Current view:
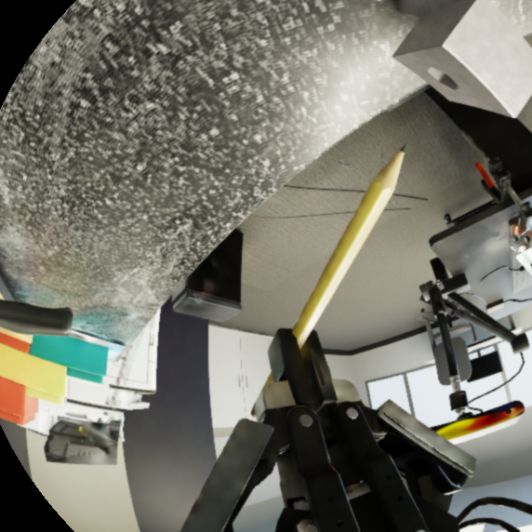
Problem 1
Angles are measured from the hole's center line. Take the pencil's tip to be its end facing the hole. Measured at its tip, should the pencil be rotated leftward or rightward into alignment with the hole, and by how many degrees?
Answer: Rightward, 5°

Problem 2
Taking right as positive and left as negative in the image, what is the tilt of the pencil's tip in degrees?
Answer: -5°

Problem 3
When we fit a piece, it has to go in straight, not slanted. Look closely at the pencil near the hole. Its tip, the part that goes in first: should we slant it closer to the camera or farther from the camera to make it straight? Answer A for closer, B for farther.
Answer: A

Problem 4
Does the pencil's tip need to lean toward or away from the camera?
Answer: It needs to lean toward the camera.

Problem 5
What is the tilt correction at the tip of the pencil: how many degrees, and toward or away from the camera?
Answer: 2° toward the camera

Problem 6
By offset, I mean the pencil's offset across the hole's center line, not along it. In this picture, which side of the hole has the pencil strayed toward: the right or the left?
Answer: It has strayed toward the right.
